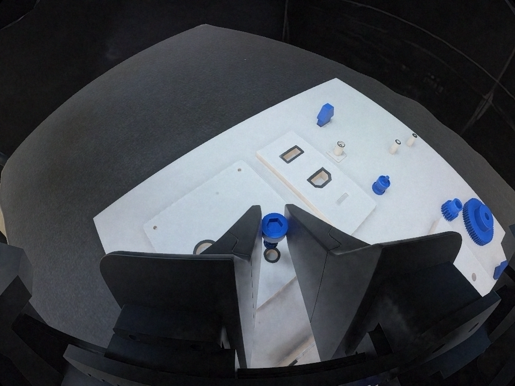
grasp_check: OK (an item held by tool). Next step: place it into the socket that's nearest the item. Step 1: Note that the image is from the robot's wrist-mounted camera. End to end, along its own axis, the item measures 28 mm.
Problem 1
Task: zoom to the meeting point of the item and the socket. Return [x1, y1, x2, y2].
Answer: [210, 180, 310, 280]
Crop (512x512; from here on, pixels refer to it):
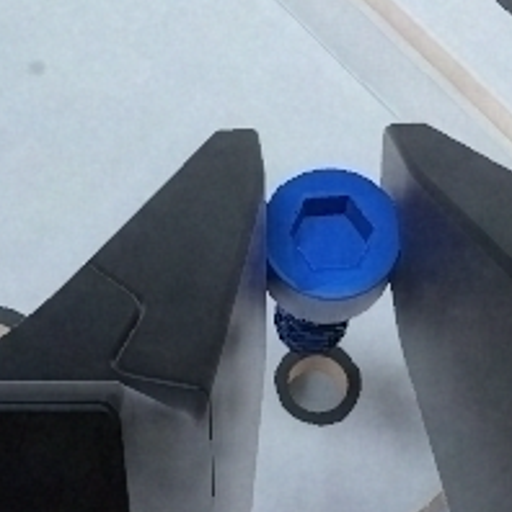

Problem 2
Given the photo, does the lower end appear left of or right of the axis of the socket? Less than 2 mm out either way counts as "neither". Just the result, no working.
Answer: Left

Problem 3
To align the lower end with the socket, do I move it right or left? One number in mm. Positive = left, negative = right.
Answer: -3.8

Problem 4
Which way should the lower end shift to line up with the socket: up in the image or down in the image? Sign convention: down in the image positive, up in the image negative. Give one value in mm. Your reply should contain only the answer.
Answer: -2.5

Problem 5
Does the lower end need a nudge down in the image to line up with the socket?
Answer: No

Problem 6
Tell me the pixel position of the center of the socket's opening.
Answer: (317,382)

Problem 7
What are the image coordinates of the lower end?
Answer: (310,320)

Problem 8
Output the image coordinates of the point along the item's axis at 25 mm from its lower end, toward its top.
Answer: (325,243)

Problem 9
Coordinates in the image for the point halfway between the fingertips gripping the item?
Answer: (305,178)

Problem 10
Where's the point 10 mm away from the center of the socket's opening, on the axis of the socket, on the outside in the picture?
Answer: (323,365)

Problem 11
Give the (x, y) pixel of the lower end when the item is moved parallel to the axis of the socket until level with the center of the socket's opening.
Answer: (291,399)

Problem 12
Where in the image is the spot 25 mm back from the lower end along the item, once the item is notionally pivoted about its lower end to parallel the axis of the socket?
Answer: (328,240)
